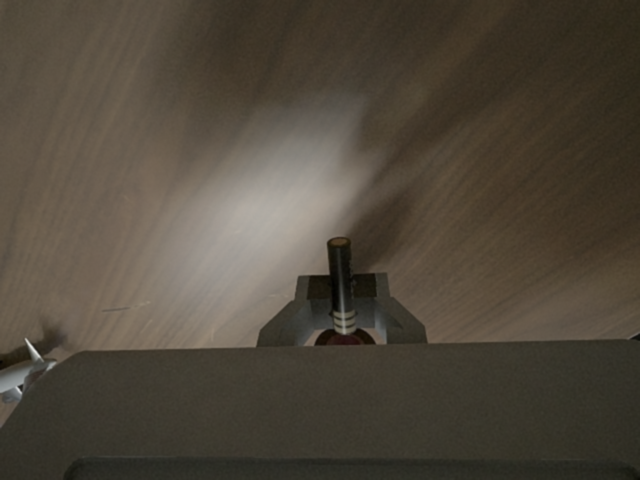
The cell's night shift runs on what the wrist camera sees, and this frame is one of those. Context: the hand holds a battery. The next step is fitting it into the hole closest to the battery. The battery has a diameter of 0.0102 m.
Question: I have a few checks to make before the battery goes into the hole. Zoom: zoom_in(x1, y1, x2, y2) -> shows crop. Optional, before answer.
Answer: zoom_in(290, 250, 420, 380)
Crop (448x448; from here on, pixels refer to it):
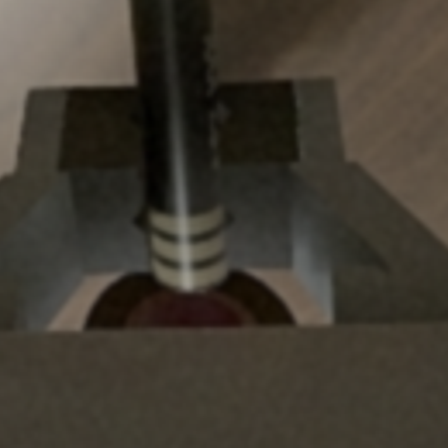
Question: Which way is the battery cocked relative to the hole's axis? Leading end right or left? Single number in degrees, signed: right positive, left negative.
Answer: 7
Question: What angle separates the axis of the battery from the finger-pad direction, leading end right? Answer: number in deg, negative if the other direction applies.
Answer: 0
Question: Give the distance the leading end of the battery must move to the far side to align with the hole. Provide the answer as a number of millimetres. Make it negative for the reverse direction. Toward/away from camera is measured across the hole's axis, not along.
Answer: -3.5
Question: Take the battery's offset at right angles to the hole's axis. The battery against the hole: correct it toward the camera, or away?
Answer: toward the camera
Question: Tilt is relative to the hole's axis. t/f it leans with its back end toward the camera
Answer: false
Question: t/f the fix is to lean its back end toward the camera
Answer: true
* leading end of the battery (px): [192, 276]
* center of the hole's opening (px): [192, 337]
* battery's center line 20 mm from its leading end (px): [182, 146]
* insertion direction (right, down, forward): [-0.01, 0.82, 0.57]
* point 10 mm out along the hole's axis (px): [196, 285]
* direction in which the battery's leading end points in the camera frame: [0.09, 0.90, 0.42]
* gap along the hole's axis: 7.9 mm
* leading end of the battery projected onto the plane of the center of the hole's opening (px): [189, 317]
